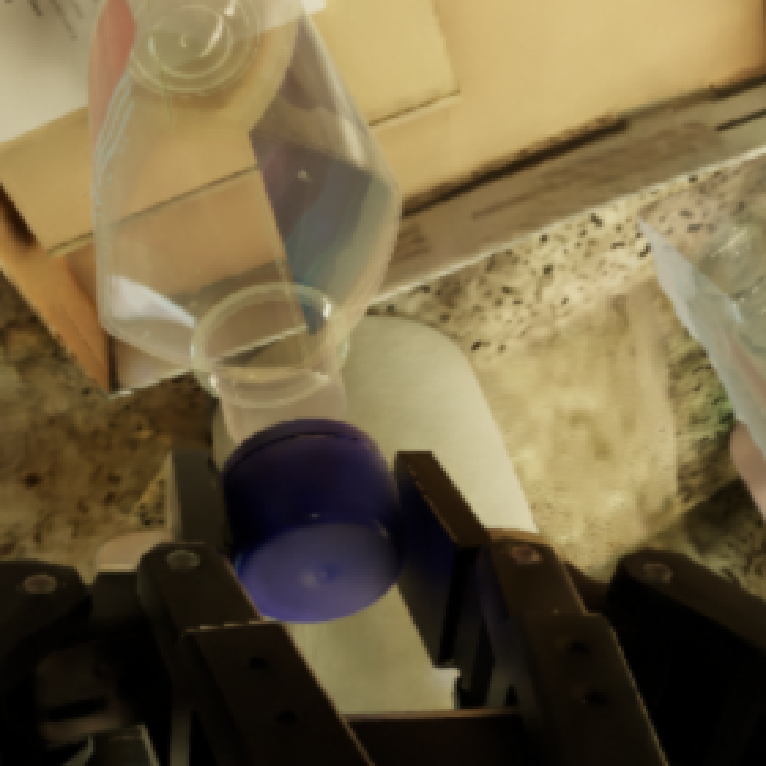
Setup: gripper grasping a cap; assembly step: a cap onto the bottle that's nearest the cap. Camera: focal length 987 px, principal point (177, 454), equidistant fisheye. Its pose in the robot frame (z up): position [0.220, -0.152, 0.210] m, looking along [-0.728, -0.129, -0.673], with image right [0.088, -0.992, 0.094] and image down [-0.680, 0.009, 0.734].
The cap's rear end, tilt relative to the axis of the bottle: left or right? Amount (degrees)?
left, 1.9°

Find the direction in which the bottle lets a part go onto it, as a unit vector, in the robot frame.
[0.00, 0.00, -1.00]

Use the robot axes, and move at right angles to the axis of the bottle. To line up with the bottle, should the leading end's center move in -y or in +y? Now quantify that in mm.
+y, 0.1 mm

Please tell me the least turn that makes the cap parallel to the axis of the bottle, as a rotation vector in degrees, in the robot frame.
[3, -3, 0]

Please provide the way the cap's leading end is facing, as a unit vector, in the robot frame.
[-0.05, -0.05, -1.00]
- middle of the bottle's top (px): (287, 415)
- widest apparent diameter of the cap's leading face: 170 px
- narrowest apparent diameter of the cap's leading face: 118 px
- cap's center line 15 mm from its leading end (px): (314, 543)
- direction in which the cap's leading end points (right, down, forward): [-0.05, -0.69, 0.72]
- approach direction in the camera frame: [-0.09, -0.73, 0.67]
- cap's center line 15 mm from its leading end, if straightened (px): (318, 546)
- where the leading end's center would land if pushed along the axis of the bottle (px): (287, 415)
